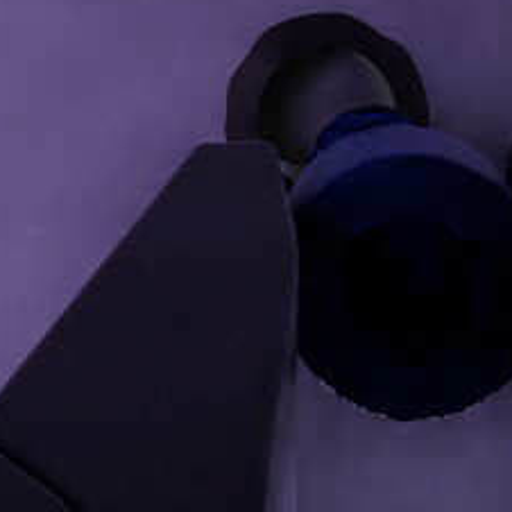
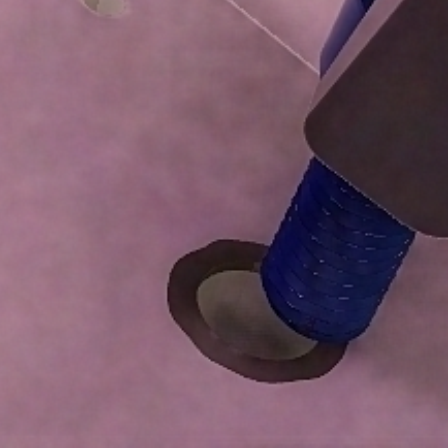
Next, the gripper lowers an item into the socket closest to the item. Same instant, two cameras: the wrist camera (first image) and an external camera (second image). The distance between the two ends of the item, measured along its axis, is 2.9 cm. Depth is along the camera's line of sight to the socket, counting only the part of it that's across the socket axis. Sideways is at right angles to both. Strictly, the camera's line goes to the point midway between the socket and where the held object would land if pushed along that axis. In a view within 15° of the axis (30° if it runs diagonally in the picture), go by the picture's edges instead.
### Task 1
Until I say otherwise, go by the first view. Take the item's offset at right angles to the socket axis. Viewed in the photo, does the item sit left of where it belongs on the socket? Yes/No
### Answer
No

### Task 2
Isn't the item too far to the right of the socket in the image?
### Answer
Yes

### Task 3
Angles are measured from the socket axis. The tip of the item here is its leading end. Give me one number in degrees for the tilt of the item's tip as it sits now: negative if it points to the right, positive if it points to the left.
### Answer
-6.0°

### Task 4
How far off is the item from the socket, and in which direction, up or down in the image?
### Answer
3.2 mm down

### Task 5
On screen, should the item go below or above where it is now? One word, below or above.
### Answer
above

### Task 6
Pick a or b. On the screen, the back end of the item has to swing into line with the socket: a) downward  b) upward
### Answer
b
